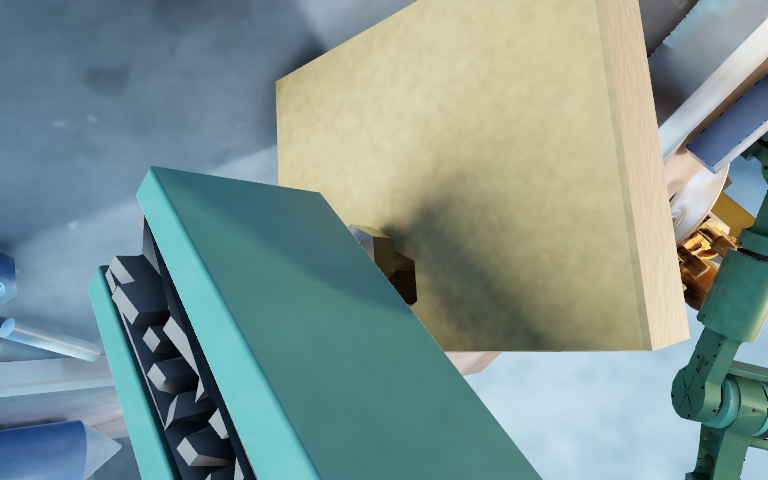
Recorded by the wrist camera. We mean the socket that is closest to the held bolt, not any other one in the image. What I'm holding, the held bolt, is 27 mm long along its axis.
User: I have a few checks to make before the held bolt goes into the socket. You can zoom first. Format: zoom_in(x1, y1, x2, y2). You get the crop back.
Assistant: zoom_in(280, 130, 480, 330)
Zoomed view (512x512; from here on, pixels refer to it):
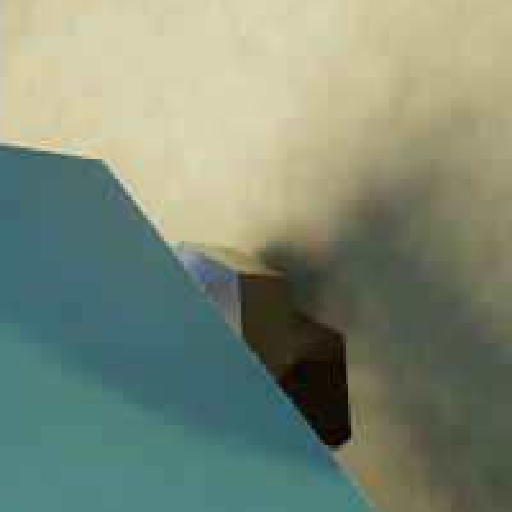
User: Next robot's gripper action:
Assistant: Move the held bolt 4.2 mm down in the image and 1.8 mm toward the camera. Then push it straight in.
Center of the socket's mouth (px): (278, 394)
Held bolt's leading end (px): (237, 330)
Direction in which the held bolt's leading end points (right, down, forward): [0.66, 0.07, 0.75]
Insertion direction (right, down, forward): [0.66, 0.08, 0.75]
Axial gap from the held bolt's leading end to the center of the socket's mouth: 2.5 mm
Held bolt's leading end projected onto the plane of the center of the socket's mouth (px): (261, 331)
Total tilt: 0.3°
